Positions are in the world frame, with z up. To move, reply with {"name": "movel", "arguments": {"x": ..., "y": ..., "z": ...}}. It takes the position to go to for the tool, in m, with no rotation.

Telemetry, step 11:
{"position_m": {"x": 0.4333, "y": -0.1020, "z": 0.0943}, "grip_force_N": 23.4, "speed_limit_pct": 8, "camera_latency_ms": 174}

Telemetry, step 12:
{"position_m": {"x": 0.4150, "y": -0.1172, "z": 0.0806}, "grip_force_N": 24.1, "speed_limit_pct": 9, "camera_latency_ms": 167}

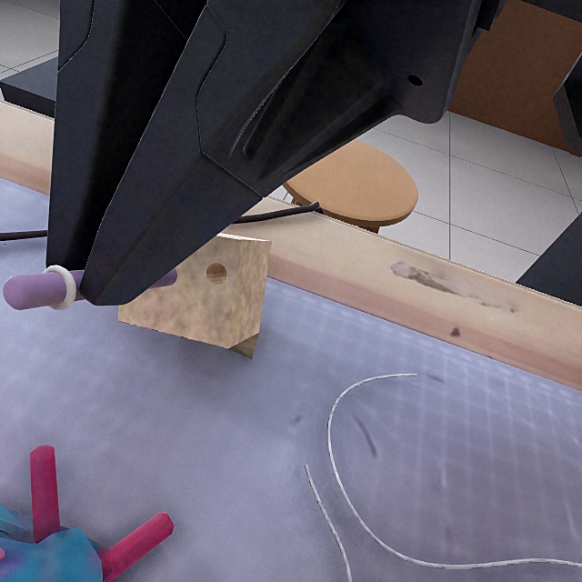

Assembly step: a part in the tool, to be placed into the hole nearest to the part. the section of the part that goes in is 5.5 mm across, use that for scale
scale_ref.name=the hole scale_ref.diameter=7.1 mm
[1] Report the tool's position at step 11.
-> {"x": 0.4333, "y": -0.1020, "z": 0.0943}
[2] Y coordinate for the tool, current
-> -0.1172 m
